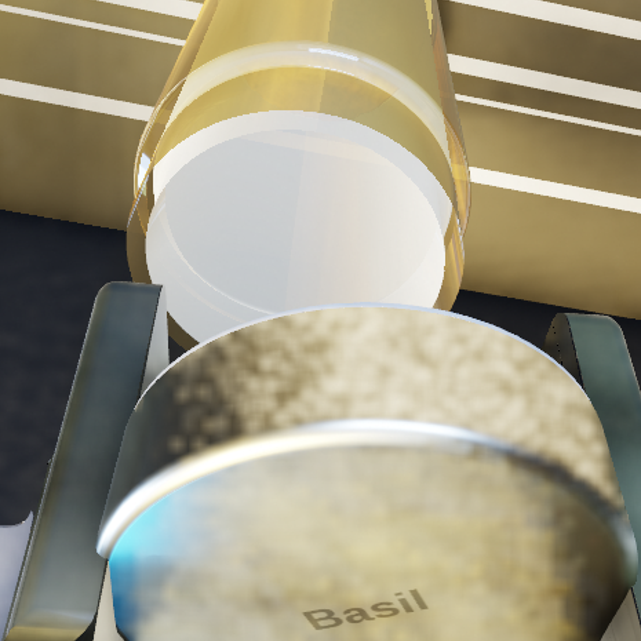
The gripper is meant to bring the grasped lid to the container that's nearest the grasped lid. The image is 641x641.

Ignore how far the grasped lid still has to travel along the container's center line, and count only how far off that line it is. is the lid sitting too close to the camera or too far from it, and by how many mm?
too far from the camera, 4 mm
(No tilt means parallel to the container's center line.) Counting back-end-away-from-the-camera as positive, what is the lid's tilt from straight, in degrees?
4 degrees
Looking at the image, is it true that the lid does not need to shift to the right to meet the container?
Yes
